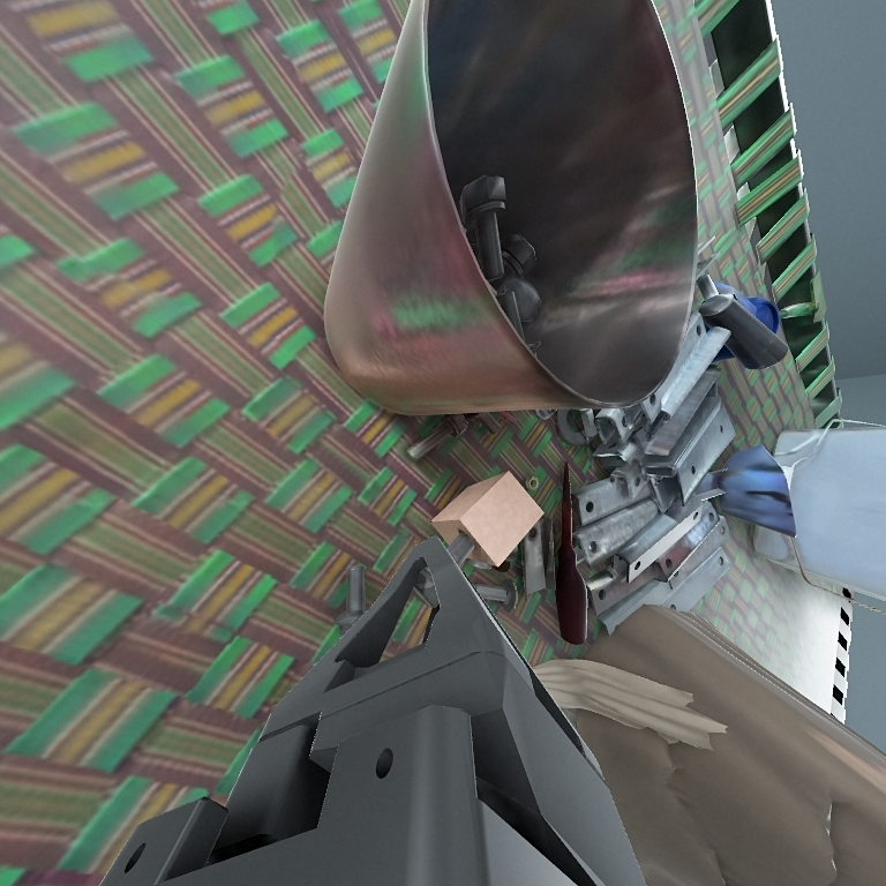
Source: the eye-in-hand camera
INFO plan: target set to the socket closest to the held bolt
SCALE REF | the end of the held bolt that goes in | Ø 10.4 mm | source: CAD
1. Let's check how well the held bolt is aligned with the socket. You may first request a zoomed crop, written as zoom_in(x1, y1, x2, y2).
zoom_in(400, 480, 520, 600)
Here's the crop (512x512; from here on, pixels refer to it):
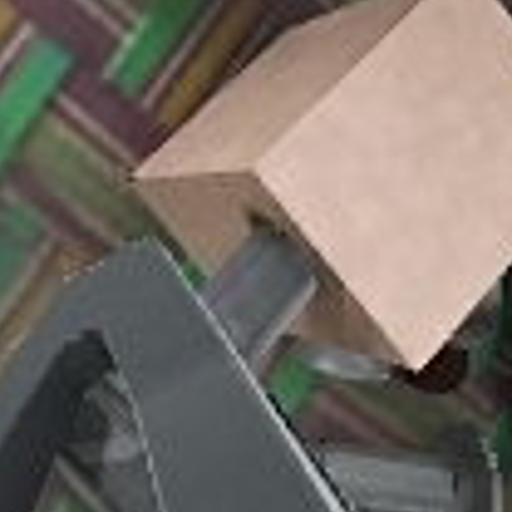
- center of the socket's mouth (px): (283, 249)
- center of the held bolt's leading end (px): (289, 252)
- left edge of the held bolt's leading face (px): (259, 222)
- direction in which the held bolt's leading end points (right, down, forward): [0.67, -0.57, 0.48]
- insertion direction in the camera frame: [0.72, -0.56, 0.40]
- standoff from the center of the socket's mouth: 1.5 mm
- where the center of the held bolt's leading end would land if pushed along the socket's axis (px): (298, 243)
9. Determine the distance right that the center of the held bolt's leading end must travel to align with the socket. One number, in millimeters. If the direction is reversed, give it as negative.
-0.9
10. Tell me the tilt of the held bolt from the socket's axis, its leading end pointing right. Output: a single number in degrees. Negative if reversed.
-3.4
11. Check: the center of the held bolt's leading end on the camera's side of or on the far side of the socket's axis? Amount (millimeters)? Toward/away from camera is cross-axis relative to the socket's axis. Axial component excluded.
Can't tell exactly from this view: probably between 13.0 mm to the camera's side and 2.0 mm to the camera's side. I'd look again from closer, or from another side.
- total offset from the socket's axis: 7.7 mm
